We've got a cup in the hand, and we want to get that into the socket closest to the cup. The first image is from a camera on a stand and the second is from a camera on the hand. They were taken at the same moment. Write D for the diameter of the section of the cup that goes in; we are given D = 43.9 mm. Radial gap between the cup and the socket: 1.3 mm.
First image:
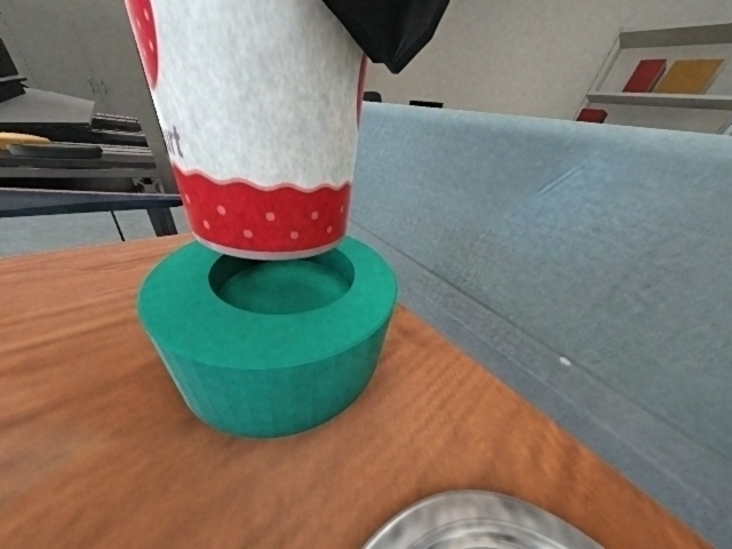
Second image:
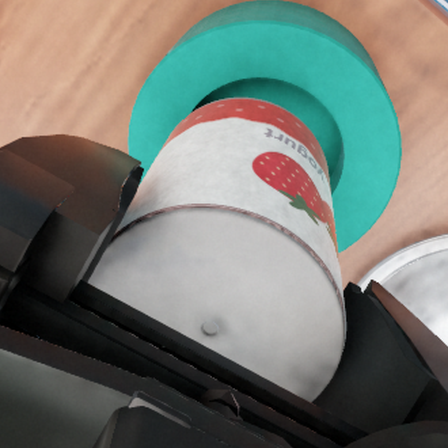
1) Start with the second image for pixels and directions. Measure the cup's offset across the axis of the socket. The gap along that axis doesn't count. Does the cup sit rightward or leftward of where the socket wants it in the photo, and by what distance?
Leftward, 4 mm
